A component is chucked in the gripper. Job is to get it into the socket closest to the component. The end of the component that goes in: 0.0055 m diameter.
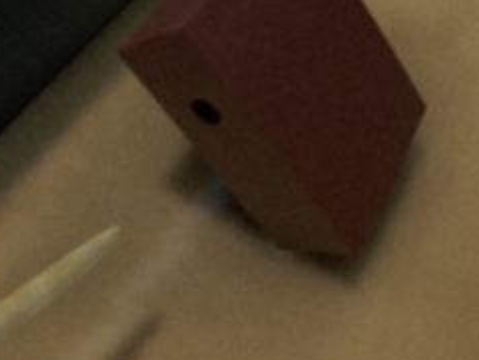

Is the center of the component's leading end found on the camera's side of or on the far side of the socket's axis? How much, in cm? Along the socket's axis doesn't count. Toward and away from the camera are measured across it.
0.4 cm to the far side
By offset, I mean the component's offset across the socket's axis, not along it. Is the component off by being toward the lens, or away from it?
Away from the lens, 4 mm.
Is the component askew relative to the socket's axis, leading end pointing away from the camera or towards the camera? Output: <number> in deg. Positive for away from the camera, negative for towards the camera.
11.9
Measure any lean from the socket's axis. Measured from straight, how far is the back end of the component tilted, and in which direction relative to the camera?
11.9°, toward the camera
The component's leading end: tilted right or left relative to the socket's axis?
Right
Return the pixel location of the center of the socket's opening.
(205, 112)
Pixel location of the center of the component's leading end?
(119, 229)
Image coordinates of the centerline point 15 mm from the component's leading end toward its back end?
(67, 270)
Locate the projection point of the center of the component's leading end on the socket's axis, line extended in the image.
(118, 221)
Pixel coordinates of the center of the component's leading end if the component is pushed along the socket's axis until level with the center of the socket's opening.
(204, 122)
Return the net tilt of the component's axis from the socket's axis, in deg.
16.1
